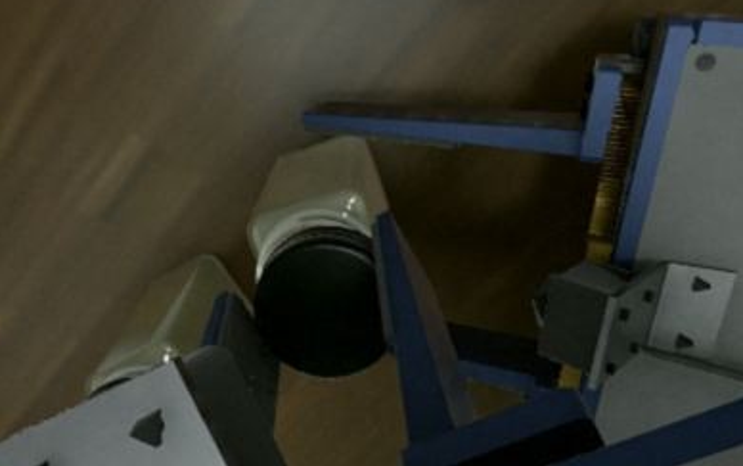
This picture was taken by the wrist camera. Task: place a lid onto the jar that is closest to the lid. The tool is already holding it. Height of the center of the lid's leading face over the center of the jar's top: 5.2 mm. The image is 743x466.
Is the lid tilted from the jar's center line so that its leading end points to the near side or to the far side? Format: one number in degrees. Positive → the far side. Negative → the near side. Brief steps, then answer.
If it were straight, the lid would be seen about 26° from end-on
It's seen about 21° from end-on
Its tail end leans 26 - 21 = 5° to the near side, so its leading end points to the far side
Answer: +5

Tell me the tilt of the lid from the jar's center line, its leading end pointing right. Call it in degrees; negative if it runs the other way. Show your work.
Leading end at (330,296)
10 mm back along its center line: (326,308)
If it were straight, that would be at (329,312)
The difference has a component of 2.6 px left
At about 3.72 px/mm, that's 2.6 / 3.72 = 0.7 mm
Its tail end leans asin(0.7 / 10) = 4° that way, so its leading end points right
Answer: +4

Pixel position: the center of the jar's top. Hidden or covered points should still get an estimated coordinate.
(318,286)

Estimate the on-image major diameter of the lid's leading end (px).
146 px

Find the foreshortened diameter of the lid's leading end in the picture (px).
136 px

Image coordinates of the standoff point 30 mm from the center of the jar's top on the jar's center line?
(311,338)

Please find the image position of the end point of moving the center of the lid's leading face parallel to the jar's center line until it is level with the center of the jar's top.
(331,288)
